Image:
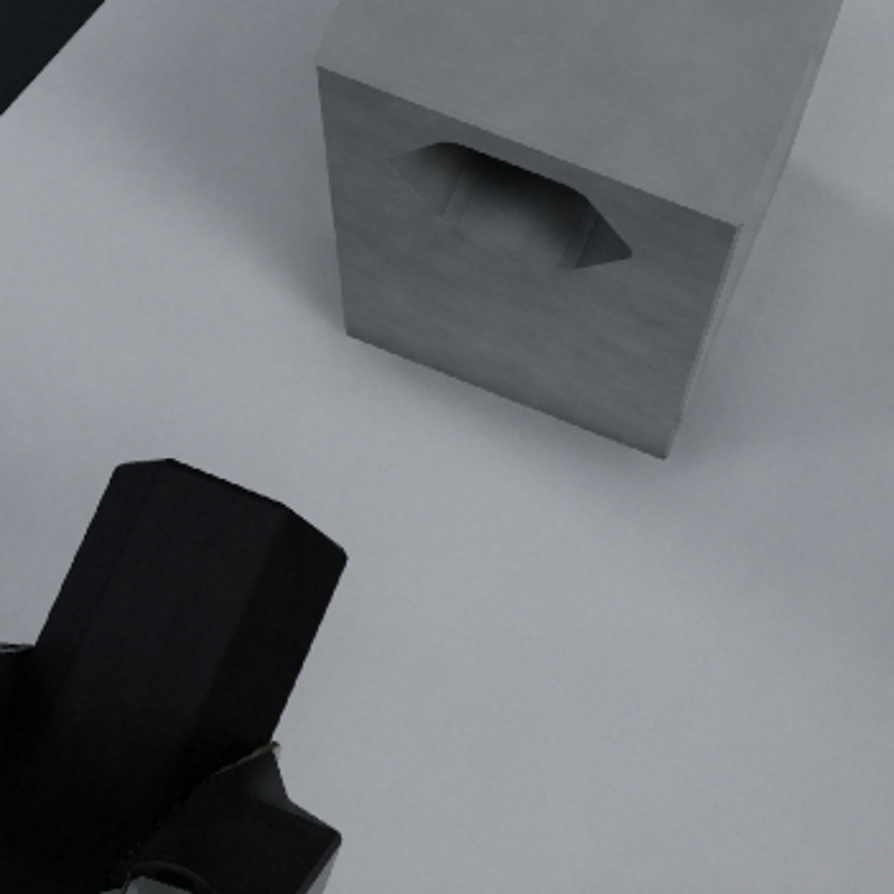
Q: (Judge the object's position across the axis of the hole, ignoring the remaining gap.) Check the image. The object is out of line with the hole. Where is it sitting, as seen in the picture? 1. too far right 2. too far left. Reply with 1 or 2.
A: 2
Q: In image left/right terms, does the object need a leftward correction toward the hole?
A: No
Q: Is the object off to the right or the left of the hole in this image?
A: The left
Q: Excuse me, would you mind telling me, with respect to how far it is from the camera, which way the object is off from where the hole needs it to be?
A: Too far from the camera
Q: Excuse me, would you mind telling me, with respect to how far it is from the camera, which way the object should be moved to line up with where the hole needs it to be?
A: Nearer the camera
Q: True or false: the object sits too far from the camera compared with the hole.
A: True
